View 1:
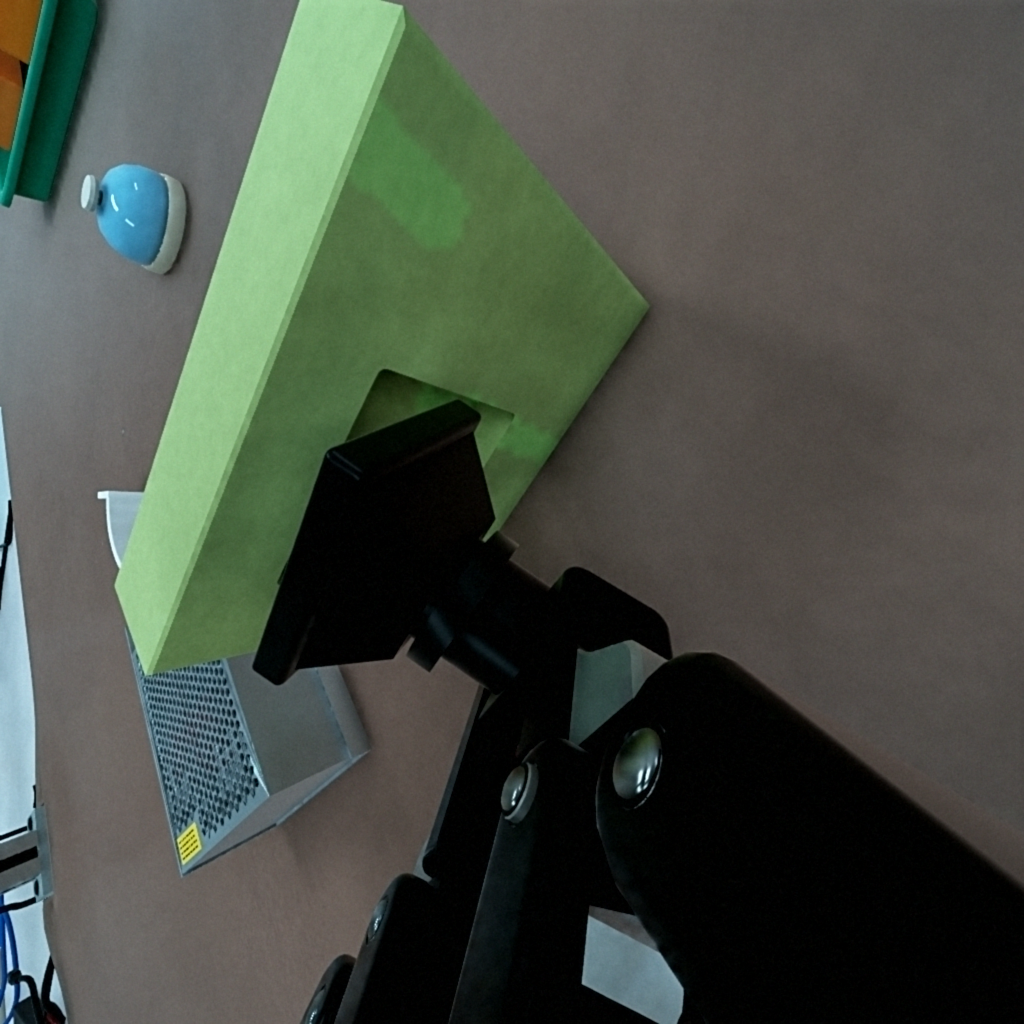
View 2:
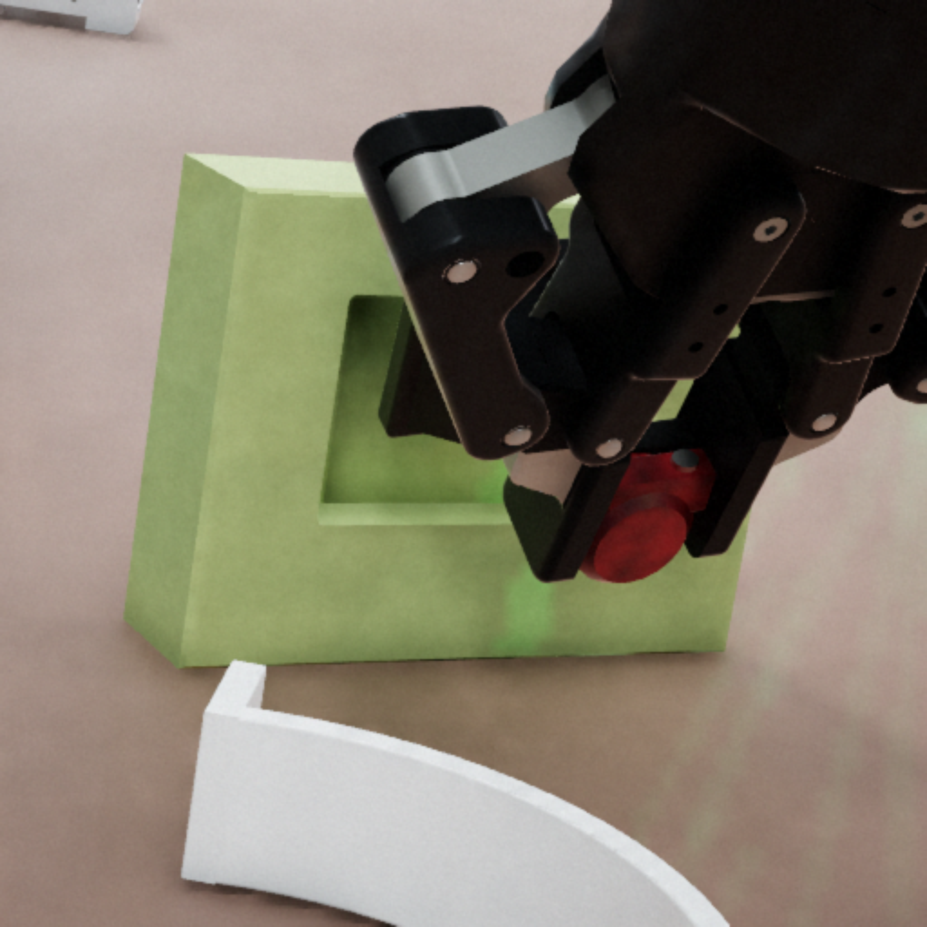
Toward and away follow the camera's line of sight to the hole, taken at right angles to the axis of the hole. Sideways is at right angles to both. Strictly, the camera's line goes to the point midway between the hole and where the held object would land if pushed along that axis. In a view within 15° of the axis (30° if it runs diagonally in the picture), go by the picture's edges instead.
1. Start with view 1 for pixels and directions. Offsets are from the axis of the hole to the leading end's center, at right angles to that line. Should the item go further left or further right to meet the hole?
right

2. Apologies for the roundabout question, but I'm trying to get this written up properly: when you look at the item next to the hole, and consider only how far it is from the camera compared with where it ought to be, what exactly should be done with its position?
Move it farther from the camera

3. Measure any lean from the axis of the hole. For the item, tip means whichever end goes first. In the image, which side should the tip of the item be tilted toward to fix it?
Right

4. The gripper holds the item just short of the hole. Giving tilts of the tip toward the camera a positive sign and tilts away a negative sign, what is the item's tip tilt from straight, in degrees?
+21.0°

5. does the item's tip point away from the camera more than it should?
no

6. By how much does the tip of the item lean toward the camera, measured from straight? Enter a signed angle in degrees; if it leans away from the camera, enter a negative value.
21.0°
